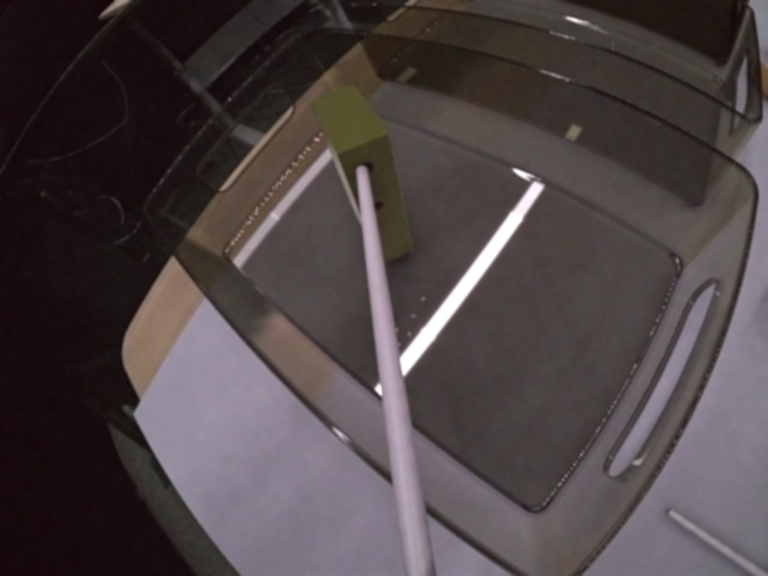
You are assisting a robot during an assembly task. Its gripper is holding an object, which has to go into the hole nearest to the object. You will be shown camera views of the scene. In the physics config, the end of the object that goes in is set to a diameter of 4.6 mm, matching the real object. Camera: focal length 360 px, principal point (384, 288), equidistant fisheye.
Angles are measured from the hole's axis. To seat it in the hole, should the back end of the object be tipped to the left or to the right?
right
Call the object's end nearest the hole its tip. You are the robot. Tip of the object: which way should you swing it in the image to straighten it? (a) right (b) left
b
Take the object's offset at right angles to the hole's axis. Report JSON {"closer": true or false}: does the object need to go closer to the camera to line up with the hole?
{"closer": false}
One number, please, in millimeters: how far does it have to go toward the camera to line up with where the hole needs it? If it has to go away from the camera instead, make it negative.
-3 mm
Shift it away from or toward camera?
Away
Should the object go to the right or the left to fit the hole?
It should go to the right.
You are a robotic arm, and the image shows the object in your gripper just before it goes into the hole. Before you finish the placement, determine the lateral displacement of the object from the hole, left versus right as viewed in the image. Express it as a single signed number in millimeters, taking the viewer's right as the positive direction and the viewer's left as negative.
-1 mm
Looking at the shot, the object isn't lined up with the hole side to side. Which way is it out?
Left
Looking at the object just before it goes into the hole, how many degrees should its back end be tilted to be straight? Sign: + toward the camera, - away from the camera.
-10°
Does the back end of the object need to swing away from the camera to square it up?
Yes
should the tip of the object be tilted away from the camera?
no
